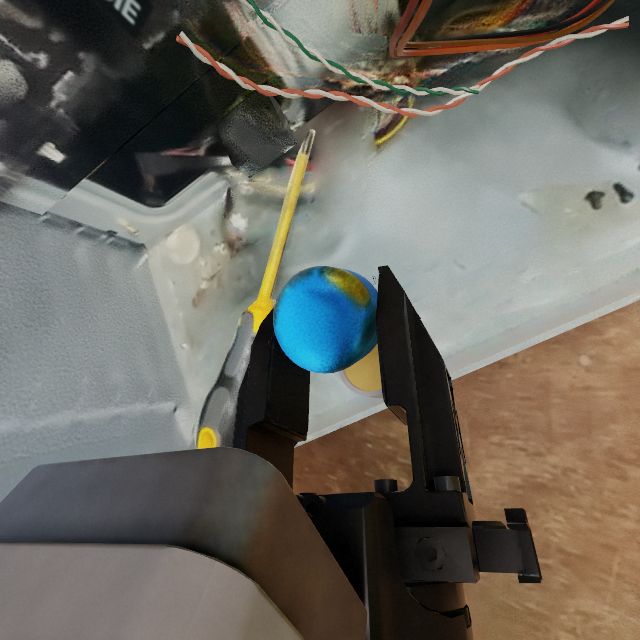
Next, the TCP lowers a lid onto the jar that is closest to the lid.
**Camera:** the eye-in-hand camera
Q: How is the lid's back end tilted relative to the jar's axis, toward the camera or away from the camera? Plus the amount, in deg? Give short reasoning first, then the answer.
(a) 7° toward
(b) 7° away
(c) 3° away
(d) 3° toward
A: Leading end at (337, 316)
10 mm back along its center line: (328, 318)
If it were straight, that would be at (327, 313)
The difference has a component of 1.7 px toward the camera
At about 2.86 px/mm, that's 1.7 / 2.86 = 0.6 mm
Its back end leans asin(0.6 / 10) = 3° that way, so its leading end points away from the camera
Answer: d
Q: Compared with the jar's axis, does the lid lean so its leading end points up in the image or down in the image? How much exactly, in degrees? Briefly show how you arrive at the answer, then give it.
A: Leading end at (337, 316)
10 mm back along its center line: (328, 318)
If it were straight, that would be at (327, 313)
The difference has a component of 5.0 px down in the image
At about 3.08 px/mm, that's 5.0 / 3.08 = 1.6 mm
Its back end leans asin(1.6 / 10) = 9° that way, so its leading end points up in the image
Answer: 9° up
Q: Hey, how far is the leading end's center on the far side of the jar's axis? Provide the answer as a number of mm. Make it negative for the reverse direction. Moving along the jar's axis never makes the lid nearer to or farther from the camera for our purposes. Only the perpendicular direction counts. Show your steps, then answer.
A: Leading end at (337, 316), jar at (367, 363)
Gap along the axis ≈ 33.0 mm
Pushed straight on, it lands at (364, 324)
Its miss has a component of 8.4 px away from the camera
Scale that way ≈ 2.28 px/mm
Offset = 8.4 / 2.28 = 3.7 mm
Answer: 3.7
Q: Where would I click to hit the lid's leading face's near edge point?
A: (385, 321)
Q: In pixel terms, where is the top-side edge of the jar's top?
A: (371, 331)
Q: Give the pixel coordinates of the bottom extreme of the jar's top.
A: (363, 396)
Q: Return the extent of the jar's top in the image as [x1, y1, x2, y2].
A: [337, 331, 399, 396]
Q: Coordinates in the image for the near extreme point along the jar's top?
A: (399, 368)
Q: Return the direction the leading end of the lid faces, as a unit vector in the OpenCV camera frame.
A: [0.35, -0.07, 0.94]
